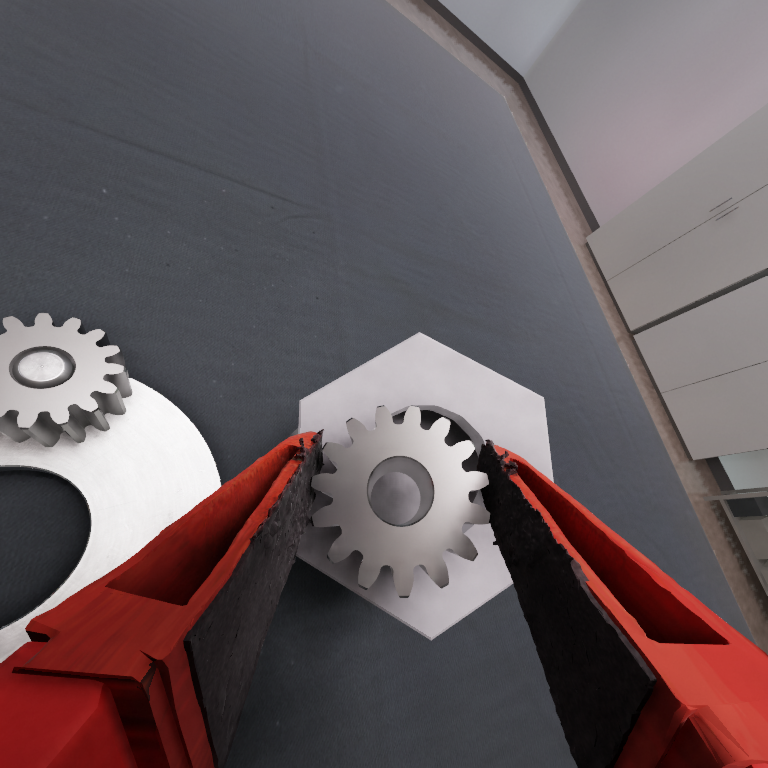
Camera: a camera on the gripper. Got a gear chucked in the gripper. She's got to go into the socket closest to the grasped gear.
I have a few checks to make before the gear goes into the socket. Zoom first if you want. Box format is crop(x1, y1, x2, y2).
crop(270, 310, 570, 610)
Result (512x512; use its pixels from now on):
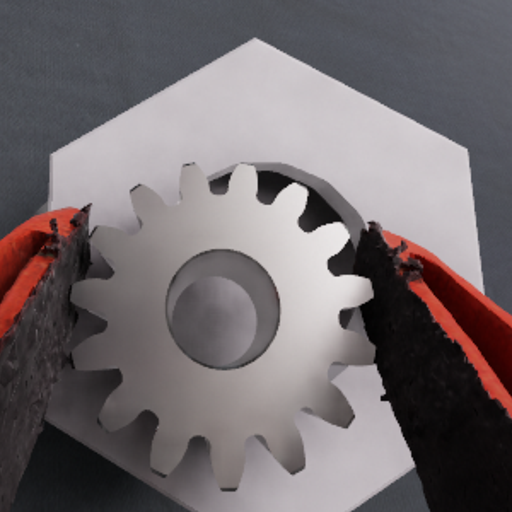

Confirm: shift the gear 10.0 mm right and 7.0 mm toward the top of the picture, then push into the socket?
Not yet. Tilt the gear's tail end 12 degrees toward the bottom of the picture, pivoting on its leading end. Then make that move, and slide it straight in.

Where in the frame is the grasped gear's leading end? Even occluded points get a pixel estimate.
(214,320)

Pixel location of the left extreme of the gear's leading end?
(94,320)

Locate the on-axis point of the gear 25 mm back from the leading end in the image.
(222,307)

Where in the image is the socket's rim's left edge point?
(147,276)

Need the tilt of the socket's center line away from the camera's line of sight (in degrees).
8 degrees

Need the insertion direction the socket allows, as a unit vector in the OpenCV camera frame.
[0.00, 0.20, 0.98]

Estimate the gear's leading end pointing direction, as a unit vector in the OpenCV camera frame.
[-0.01, 0.40, 0.92]

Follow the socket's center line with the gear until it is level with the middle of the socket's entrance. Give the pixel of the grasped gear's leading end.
(212,314)

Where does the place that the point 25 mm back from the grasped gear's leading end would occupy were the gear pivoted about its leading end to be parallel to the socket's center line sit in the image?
(221,347)
